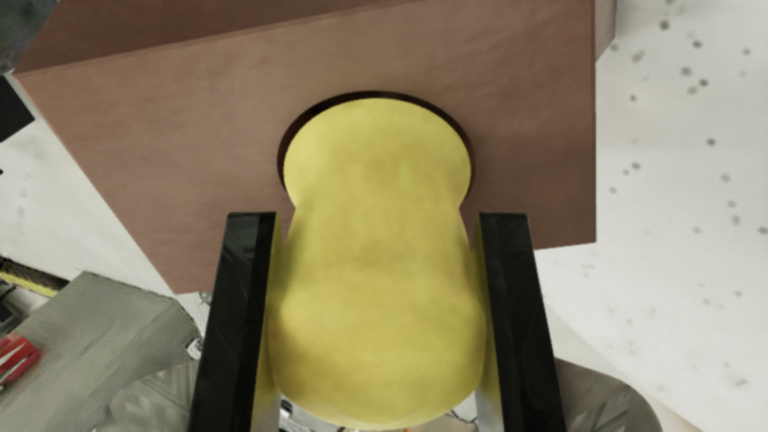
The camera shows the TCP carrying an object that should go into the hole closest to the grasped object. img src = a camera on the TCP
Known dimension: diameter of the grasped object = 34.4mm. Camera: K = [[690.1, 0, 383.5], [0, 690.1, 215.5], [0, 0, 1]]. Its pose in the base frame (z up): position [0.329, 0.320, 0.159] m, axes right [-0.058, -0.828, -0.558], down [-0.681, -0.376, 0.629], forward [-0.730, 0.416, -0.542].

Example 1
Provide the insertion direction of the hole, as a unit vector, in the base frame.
[0.00, 0.54, -0.84]

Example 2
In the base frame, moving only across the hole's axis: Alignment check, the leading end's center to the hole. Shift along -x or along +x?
-x

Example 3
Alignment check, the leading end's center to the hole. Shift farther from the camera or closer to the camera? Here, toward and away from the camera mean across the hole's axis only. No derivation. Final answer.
farther

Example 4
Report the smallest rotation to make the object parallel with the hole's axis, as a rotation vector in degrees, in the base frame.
[-2, -4, -2]

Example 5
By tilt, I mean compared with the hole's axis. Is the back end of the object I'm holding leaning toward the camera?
Yes.
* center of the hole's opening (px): [376, 171]
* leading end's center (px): [377, 175]
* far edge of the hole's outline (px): [373, 236]
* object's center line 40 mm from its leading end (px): [377, 352]
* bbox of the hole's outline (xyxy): [277, 90, 475, 236]
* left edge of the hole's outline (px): [277, 166]
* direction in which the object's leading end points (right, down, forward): [-0.01, -0.67, 0.74]
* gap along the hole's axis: 2.0 mm
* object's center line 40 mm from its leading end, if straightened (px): [369, 365]
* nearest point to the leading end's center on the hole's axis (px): [376, 178]
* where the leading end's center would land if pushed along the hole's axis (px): [377, 168]
